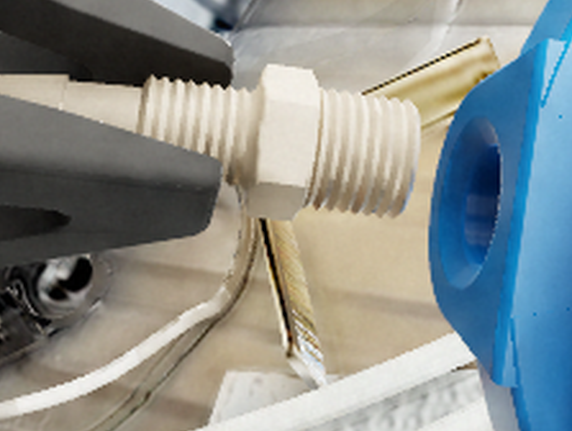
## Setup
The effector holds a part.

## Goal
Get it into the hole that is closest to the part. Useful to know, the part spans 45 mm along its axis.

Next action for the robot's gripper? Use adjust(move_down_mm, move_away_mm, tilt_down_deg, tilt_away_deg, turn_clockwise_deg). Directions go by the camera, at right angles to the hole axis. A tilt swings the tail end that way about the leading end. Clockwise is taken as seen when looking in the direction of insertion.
adjust(3.7, -1.8, 0, -3, 0)
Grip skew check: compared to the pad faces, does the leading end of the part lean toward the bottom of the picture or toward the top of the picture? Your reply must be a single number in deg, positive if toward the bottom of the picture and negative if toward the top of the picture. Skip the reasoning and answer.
0
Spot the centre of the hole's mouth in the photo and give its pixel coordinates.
x=467, y=202
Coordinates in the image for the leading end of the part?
x=405, y=160
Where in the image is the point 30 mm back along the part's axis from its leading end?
x=131, y=123
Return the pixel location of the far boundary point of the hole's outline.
x=443, y=198
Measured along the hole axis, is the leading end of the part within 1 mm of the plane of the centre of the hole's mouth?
no
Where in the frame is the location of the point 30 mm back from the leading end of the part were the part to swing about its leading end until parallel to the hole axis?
x=131, y=120
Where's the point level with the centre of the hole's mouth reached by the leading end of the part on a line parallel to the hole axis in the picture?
x=467, y=169
